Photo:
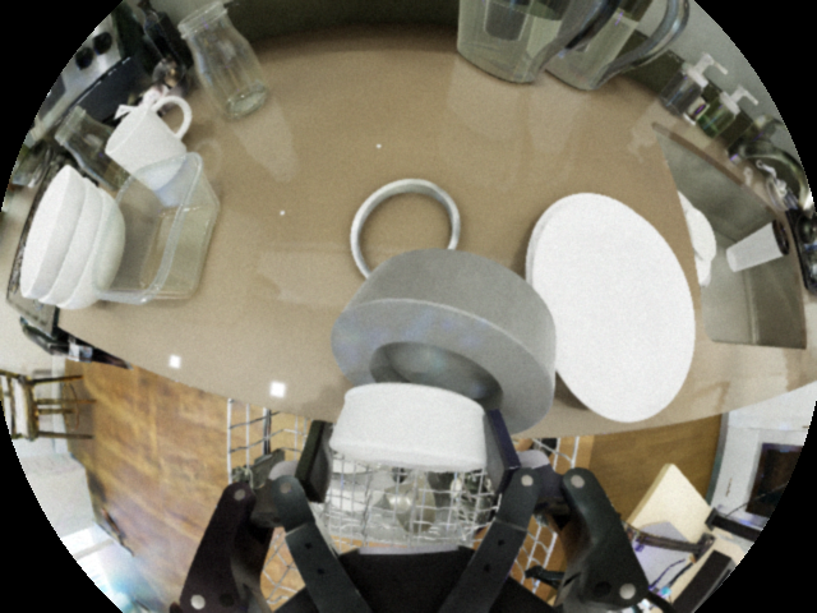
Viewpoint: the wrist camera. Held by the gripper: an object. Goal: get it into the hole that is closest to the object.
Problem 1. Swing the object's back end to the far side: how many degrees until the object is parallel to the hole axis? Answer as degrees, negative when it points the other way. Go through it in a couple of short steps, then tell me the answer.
If it were straight, the object would be seen about 66° from end-on
It's seen about 73° from end-on
Its back end leans 73 - 66 = 7° to the far side, so its leading end points to the near side
Answer: -7
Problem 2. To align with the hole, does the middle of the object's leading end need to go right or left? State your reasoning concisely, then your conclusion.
Leading end at (414, 406), hole at (433, 389)
Gap along the axis ≈ 13.0 mm
Pushed straight in, it lands at (423, 385)
Its miss has a component of 11.1 px left
Scale that way ≈ 1.93 px/mm
Offset = 11.1 / 1.93 = 5.8 mm
Answer: Right
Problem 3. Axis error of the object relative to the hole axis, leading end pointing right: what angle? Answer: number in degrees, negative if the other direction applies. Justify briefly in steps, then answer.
Leading end at (414, 406)
20 mm back along its center line: (409, 445)
If it were straight, that would be at (399, 441)
The difference has a component of 10.2 px right
At about 2.14 px/mm, that's 10.2 / 2.14 = 4.8 mm
Its back end leans asin(4.8 / 20) = 14° that way, so its leading end points left
Answer: -14
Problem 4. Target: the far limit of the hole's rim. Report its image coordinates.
(422, 414)
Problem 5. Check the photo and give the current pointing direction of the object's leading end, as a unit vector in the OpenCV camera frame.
[0.13, -0.79, 0.59]
